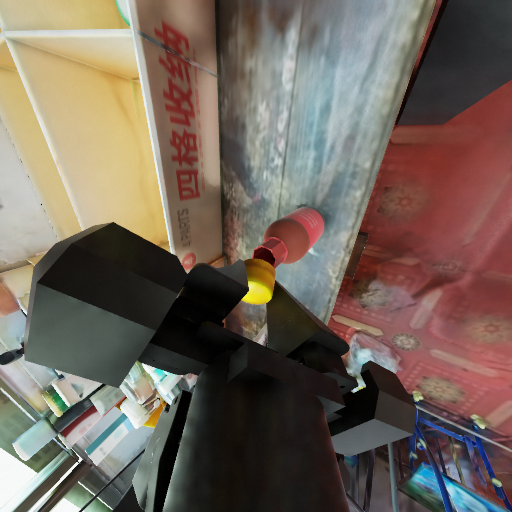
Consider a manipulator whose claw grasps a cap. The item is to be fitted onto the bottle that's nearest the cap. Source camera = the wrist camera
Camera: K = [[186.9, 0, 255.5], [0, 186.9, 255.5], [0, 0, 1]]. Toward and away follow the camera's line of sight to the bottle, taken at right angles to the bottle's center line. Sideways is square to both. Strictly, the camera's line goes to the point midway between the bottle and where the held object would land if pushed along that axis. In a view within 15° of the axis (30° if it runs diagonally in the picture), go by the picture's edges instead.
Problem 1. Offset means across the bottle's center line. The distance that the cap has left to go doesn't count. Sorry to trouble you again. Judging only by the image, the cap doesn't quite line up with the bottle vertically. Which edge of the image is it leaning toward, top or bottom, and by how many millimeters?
Bottom, 4.4 mm
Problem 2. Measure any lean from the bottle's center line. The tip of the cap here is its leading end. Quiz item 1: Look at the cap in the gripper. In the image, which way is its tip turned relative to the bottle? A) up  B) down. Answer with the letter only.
A
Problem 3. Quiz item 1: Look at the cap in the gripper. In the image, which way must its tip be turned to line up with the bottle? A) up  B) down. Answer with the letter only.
B
